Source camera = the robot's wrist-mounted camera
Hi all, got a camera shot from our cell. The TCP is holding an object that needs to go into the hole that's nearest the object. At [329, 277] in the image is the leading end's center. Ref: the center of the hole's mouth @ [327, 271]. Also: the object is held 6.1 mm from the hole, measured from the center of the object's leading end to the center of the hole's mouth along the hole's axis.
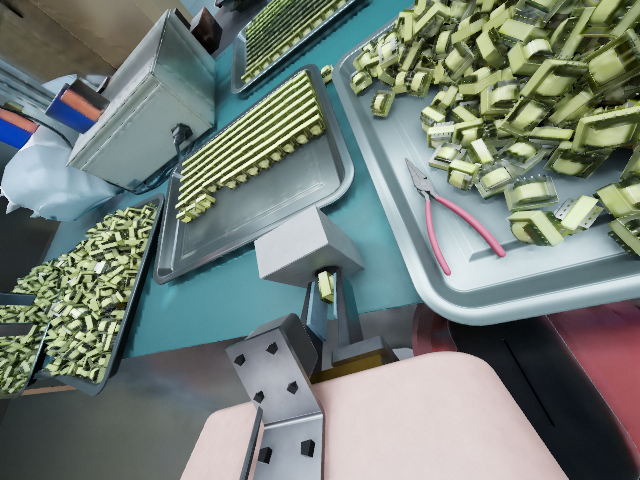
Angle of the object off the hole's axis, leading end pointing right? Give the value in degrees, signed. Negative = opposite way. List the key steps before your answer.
Leading end at [329, 277]
10 mm back along its center line: [331, 287]
If it were straight, that would be at [332, 287]
The difference has a component of 1.0 px left
At about 1.16 px/mm, that's 1.0 / 1.16 = 0.9 mm
Its back end leans asin(0.9 / 10) = 5° that way, so its leading end points right
So: 5
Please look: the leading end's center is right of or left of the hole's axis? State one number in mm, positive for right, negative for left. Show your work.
Leading end at [329, 277], hole at [327, 271]
Gap along the axis ≈ 6.1 mm
Pushed straight in, it lands at [326, 270]
Its miss has a component of 0.2 px left
Scale that way ≈ 1.1 px/mm
Offset = 0.2 / 1.1 = 0.2 mm
So: -0.2
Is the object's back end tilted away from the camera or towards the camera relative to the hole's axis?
Towards
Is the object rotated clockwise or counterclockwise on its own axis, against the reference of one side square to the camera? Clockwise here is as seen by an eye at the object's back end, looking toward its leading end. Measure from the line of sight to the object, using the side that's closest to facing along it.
Counterclockwise
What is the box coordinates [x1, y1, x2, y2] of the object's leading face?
[317, 270, 339, 283]
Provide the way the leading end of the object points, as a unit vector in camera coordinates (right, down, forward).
[-0.17, -0.78, 0.60]
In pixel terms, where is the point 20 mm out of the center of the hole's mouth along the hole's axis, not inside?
[334, 292]
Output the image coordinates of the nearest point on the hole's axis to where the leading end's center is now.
[329, 278]
